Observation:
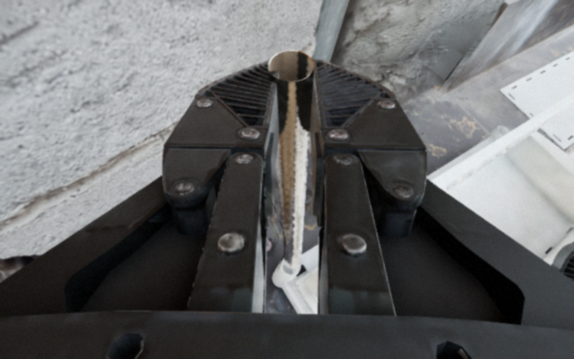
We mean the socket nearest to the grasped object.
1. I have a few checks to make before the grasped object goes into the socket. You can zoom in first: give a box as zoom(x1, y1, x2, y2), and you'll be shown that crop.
zoom(230, 210, 330, 310)
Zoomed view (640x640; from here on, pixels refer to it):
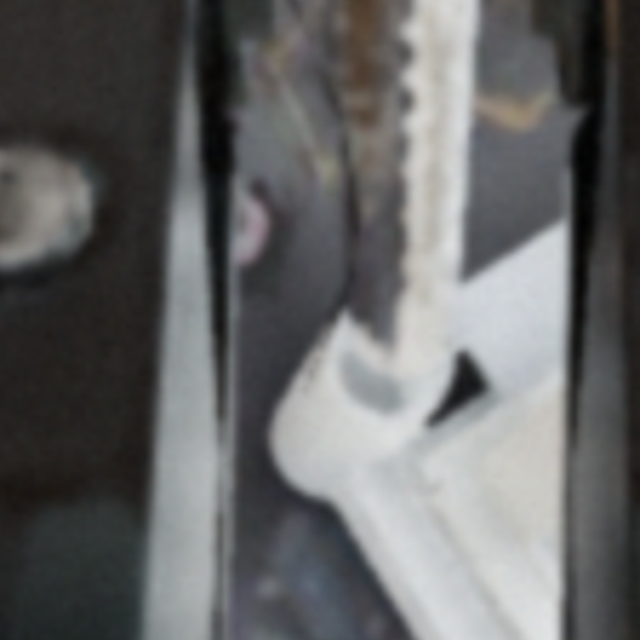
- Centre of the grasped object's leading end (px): (402, 325)
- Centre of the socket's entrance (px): (388, 358)
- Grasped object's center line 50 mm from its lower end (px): (402, 213)
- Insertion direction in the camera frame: [-0.19, 0.48, 0.86]

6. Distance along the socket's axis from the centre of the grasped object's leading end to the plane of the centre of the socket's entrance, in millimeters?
Unclear at this size: probably 0 to 16 mm. A closer look would help.
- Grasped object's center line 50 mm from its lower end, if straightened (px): (481, 217)
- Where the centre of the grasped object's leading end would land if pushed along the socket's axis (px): (390, 342)

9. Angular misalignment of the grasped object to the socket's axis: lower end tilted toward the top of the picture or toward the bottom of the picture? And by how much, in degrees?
Down, 0.3°

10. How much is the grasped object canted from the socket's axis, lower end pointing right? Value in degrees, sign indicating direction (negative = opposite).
11.7

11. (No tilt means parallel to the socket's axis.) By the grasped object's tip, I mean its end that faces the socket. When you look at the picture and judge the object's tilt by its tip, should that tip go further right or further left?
The tip should go further left.

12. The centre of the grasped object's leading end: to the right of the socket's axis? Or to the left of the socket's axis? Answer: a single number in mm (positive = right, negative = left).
0.4
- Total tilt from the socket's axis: 11.7°
